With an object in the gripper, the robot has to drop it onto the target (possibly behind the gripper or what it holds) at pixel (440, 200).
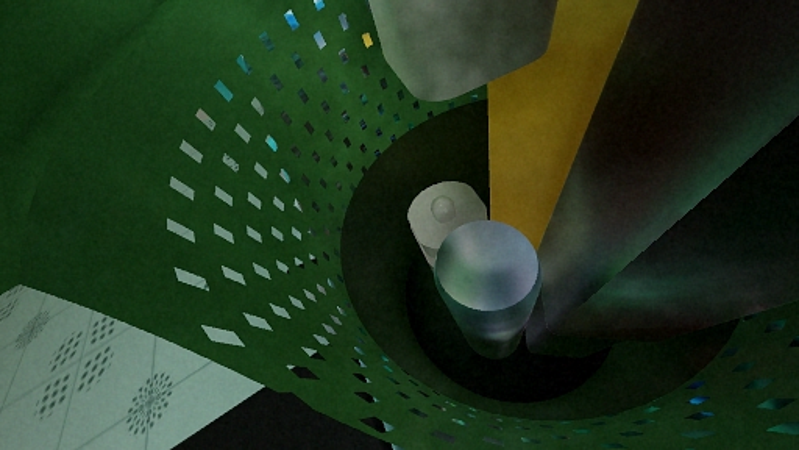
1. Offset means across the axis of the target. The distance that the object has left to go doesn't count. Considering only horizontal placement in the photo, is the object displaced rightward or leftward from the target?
It's displaced rightward.

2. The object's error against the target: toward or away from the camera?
Away
